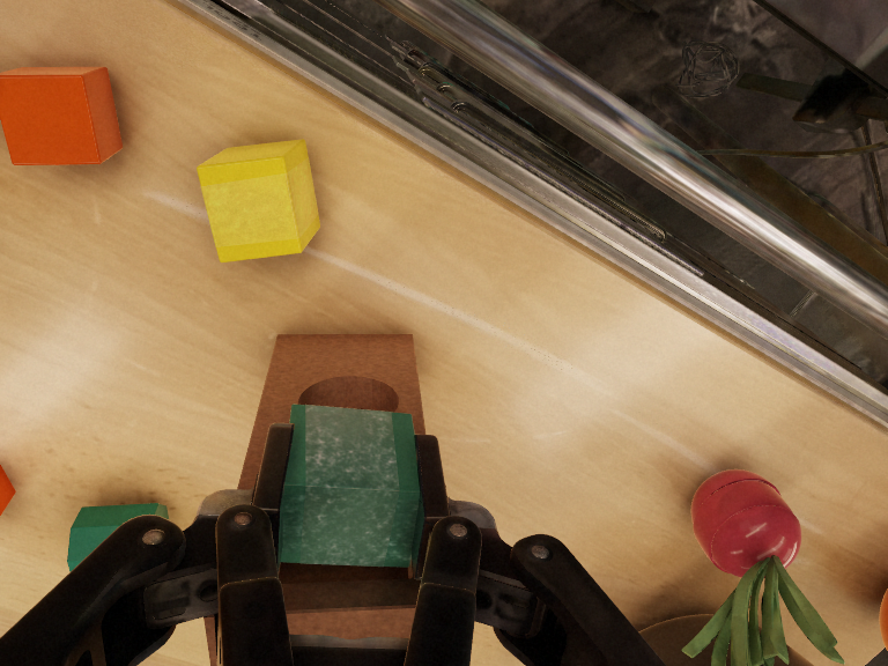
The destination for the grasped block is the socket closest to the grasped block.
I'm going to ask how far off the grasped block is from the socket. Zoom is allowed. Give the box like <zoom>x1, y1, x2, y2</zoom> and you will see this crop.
<zoom>210, 386, 490, 666</zoom>
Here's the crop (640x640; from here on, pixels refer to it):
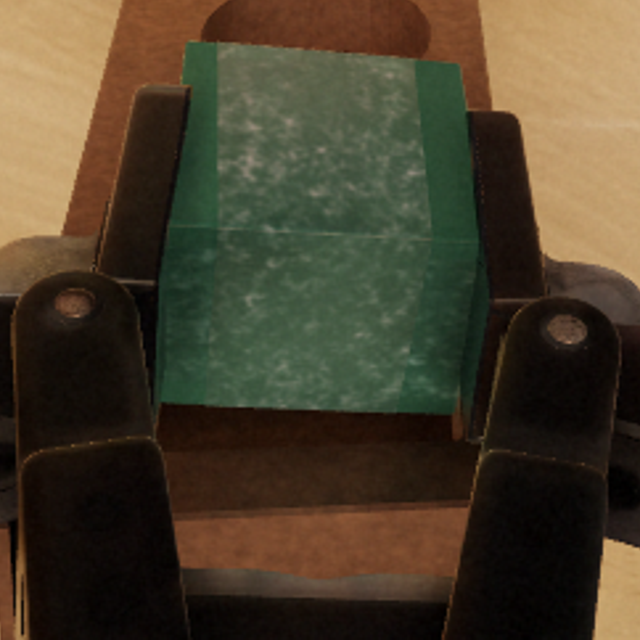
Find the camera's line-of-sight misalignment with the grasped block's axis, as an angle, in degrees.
50 deg
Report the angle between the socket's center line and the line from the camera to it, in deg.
48 deg
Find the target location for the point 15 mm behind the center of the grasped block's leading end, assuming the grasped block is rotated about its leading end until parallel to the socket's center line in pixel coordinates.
[300, 209]
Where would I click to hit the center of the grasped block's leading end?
[302, 302]
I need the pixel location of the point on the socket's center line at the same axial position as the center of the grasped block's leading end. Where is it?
[303, 291]
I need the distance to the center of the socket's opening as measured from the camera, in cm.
22.3 cm
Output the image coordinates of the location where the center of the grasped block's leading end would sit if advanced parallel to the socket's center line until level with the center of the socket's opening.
[303, 337]
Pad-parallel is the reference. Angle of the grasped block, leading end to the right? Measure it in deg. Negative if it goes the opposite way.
-2
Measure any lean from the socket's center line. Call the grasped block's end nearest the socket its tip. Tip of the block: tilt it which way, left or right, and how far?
8° to the right
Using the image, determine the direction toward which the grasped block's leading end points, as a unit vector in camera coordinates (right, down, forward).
[-0.18, 0.90, 0.41]
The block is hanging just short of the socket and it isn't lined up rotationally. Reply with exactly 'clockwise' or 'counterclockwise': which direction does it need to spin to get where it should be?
clockwise
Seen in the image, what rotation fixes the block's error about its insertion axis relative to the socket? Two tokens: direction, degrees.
clockwise 2
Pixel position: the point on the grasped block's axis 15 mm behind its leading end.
[316, 208]
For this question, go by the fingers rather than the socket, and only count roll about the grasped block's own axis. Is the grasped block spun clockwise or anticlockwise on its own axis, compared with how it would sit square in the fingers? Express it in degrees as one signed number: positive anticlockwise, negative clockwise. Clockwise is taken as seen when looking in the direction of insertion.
2
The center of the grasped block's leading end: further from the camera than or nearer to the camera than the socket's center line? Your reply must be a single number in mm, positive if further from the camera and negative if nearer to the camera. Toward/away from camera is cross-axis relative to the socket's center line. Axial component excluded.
-2
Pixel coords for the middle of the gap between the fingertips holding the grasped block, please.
[323, 155]
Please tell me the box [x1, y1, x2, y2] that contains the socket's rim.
[130, 222, 462, 453]
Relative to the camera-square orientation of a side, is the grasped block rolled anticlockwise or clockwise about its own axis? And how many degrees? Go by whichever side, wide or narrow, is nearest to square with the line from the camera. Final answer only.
anticlockwise, 6 deg
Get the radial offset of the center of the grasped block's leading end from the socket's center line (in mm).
2 mm
